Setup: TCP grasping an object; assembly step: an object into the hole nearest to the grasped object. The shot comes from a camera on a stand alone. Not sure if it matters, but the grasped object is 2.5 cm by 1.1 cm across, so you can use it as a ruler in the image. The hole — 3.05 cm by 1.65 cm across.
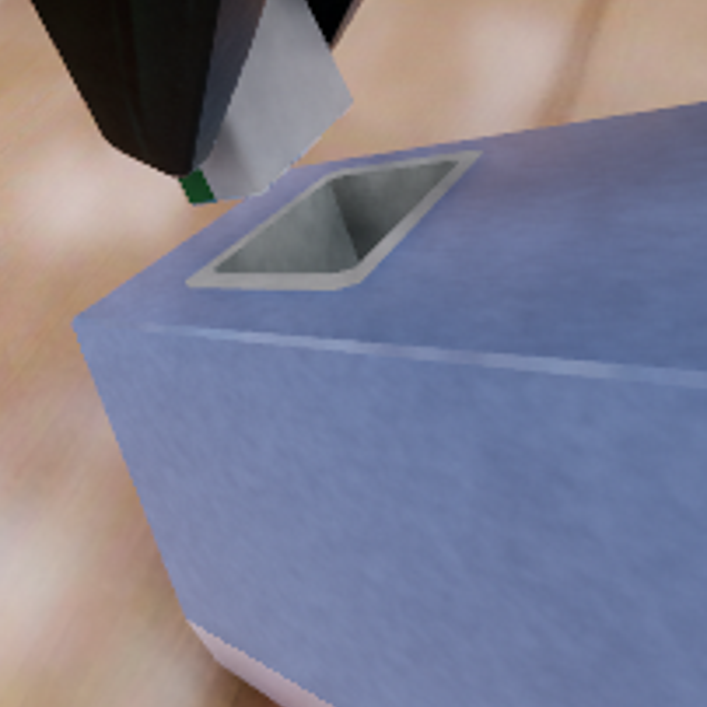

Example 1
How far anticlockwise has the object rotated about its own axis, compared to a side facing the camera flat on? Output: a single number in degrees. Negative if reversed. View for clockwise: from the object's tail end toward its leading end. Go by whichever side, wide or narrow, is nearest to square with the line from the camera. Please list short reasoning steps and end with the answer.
Across its leading end, its midline runs from (240, 163) to (317, 146)
Square to the camera, that would run from (233, 173) to (321, 136)
So it's rolled about 36° clockwise
So: -36
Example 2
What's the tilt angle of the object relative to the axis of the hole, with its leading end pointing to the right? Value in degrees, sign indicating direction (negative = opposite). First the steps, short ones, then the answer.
Leading end at (276, 155)
10 mm back along its center line: (240, 82)
If it were straight, that would be at (247, 78)
The difference has a component of 7.6 px to the left
At about 8.69 px/mm, that's 7.6 / 8.69 = 0.9 mm
Its tail end leans asin(0.9 / 10) = 5° that way, so its leading end points to the right
So: 5
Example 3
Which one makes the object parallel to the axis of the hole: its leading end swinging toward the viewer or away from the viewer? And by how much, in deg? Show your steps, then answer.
If it were straight, the object would be seen about 79° from end-on
It's seen about 74° from end-on
Its tail end leans 79 - 74 = 5° toward the viewer, so its leading end points away from the viewer
So: 5° toward
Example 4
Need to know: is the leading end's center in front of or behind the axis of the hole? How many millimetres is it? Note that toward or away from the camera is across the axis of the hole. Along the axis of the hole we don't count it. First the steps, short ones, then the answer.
Leading end at (276, 155), hole at (339, 214)
Gap along the axis ≈ 8.1 mm
Pushed straight in, it lands at (299, 217)
Its miss has a component of 7.6 px away from the viewer
Scale that way ≈ 2.57 px/mm
Offset = 7.6 / 2.57 = 3.0 mm
So: 3.0 mm behind
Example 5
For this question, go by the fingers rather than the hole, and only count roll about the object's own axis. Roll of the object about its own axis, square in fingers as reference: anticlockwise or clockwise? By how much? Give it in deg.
2° anticlockwise
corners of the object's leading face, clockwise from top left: (185, 210), (284, 123), (360, 104), (265, 198)
